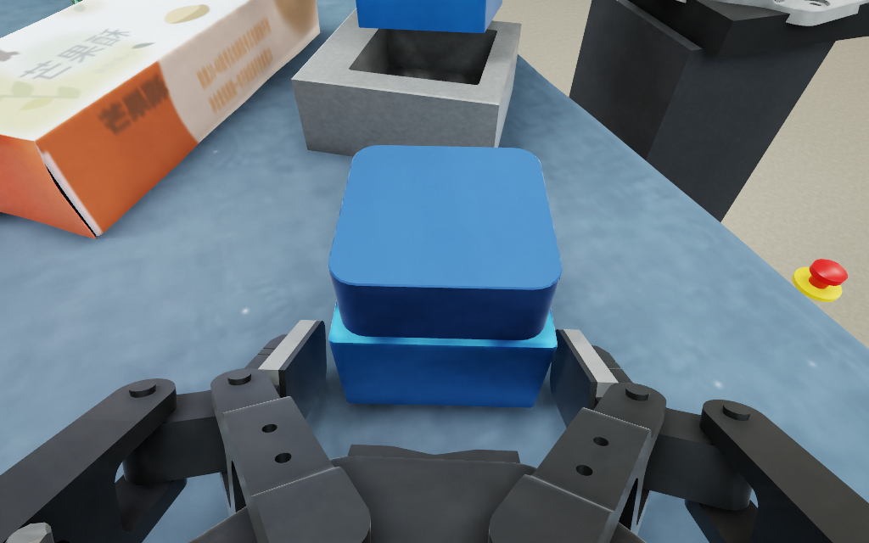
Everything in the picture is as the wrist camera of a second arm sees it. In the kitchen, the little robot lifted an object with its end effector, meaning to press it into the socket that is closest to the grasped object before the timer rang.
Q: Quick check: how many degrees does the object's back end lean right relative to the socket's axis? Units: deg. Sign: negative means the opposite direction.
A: -1.5
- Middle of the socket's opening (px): x=427, y=48
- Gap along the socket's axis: 9.1 mm
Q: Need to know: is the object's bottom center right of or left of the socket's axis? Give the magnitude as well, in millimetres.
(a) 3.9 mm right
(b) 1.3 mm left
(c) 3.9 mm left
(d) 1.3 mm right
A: a
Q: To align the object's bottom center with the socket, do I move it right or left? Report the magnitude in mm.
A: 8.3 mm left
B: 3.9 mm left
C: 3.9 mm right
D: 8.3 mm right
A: B
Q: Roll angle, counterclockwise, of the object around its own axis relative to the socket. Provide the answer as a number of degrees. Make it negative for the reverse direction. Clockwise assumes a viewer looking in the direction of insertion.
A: -1.0
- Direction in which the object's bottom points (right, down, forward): [0.02, 0.75, 0.66]
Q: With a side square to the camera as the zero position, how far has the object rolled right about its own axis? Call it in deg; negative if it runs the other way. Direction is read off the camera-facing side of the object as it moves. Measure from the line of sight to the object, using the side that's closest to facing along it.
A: -14.4
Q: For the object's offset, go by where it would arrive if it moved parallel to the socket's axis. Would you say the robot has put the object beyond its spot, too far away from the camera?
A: Yes
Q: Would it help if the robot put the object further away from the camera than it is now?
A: No
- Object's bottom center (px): x=434, y=14
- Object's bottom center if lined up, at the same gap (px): x=427, y=30
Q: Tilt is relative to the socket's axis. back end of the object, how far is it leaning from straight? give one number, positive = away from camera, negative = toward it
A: +7.4°
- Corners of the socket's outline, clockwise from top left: x=385, y=18, x=497, y=30, x=478, y=85, x=346, y=69
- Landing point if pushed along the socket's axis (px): x=434, y=32
